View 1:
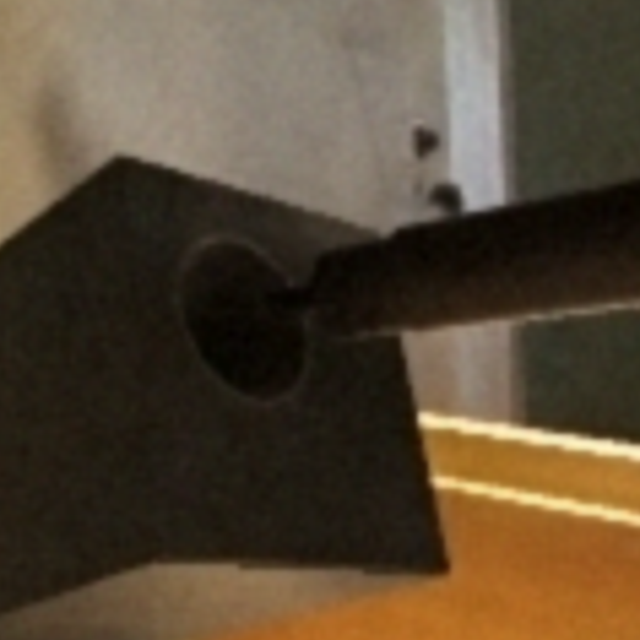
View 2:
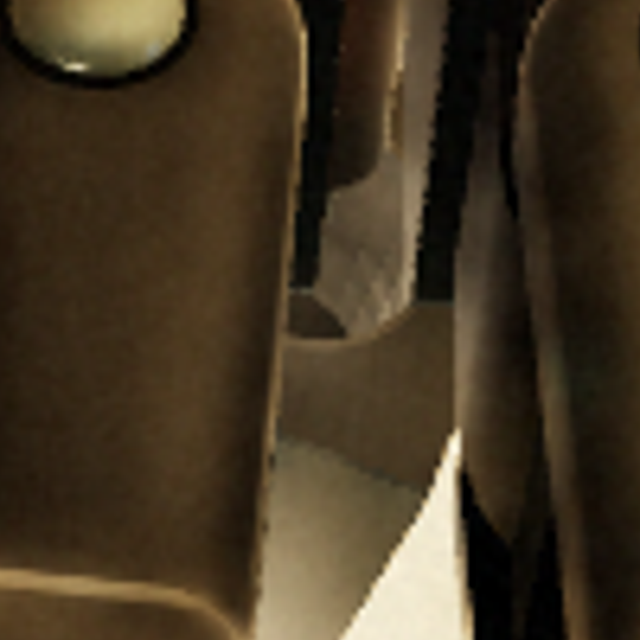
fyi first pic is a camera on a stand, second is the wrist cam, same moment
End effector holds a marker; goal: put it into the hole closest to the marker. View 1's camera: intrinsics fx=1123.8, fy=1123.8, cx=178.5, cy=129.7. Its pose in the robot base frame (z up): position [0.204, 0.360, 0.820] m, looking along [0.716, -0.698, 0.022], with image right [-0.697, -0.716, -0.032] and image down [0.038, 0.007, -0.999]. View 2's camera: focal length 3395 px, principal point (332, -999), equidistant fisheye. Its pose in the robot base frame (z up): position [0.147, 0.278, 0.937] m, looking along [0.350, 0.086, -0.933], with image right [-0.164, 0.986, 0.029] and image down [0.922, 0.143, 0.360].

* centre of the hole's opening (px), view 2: (314, 228)
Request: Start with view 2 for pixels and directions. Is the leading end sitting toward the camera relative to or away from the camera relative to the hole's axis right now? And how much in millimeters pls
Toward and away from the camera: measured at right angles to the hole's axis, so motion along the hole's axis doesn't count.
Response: 0 mm
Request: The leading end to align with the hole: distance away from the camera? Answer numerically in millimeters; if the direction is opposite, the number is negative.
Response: 0
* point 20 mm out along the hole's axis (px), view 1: (459, 203)
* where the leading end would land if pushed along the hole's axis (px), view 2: (307, 232)
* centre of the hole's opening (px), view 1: (246, 317)
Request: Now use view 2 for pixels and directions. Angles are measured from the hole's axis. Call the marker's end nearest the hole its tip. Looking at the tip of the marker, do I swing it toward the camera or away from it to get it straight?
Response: Away
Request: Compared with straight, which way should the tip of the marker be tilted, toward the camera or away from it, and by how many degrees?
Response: Away from the camera, 11.5°
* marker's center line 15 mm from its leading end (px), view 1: (450, 273)
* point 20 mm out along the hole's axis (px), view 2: (383, 59)
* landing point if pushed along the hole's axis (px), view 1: (248, 313)
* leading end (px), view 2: (312, 219)
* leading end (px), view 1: (263, 305)
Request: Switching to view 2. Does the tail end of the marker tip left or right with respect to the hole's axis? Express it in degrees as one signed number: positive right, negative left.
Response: -10.1
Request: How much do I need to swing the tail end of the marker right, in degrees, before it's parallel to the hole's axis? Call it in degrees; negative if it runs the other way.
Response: +10.1
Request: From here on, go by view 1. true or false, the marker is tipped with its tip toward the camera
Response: true
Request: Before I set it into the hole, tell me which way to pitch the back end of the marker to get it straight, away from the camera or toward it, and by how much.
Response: Toward the camera by 3.3°
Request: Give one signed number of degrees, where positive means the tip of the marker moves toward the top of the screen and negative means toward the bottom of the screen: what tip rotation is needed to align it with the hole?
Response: -14.9
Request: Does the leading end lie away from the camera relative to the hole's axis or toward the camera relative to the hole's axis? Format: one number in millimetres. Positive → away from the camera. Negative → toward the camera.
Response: 0
